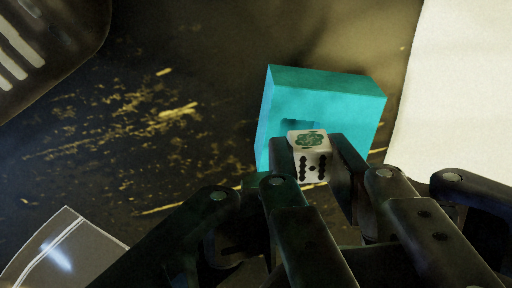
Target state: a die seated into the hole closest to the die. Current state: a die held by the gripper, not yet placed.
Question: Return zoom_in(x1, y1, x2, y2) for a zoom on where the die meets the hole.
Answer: zoom_in(260, 90, 370, 200)
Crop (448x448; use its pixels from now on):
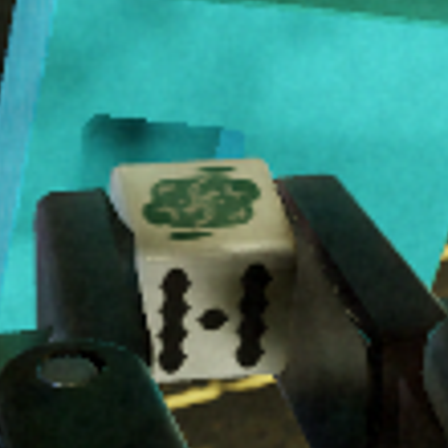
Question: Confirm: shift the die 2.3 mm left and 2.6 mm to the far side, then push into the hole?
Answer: Not yet. Tilt the die's tail end 3° to the near side, pivoting on its leading end. Twist it 9° clockwise, as seen from its tail end. Then make that move, and slide it straight in.
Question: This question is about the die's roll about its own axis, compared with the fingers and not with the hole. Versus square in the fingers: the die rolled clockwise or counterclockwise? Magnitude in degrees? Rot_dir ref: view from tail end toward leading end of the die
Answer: 1° clockwise
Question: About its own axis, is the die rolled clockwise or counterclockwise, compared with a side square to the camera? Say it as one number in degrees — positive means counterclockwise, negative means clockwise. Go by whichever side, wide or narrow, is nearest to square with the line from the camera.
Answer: -18
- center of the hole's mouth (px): (152,194)
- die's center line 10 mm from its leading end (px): (202,279)
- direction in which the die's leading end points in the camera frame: [-0.09, -0.56, 0.82]
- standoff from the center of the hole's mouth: 11.1 mm
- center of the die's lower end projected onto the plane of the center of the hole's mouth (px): (165,168)
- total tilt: 3°
